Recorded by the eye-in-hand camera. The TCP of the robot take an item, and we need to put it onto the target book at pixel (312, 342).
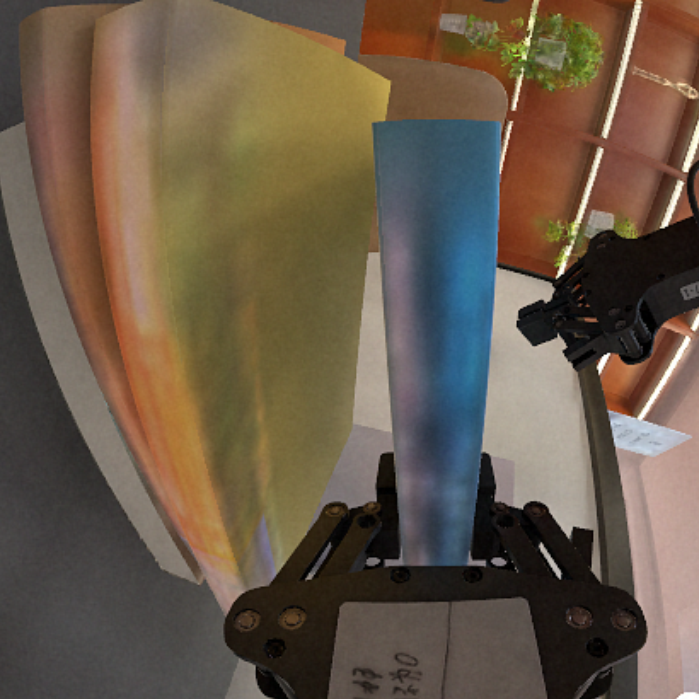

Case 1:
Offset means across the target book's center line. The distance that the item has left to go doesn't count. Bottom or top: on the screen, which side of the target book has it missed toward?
bottom
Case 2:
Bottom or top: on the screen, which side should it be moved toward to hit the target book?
top
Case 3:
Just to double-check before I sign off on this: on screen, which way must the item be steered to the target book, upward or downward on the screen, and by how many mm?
Upward, 19.2 mm
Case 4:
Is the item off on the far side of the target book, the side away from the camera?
Yes
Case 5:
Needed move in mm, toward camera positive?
33.4 mm
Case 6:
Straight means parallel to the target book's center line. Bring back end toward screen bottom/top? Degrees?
Toward screen bottom, 13°
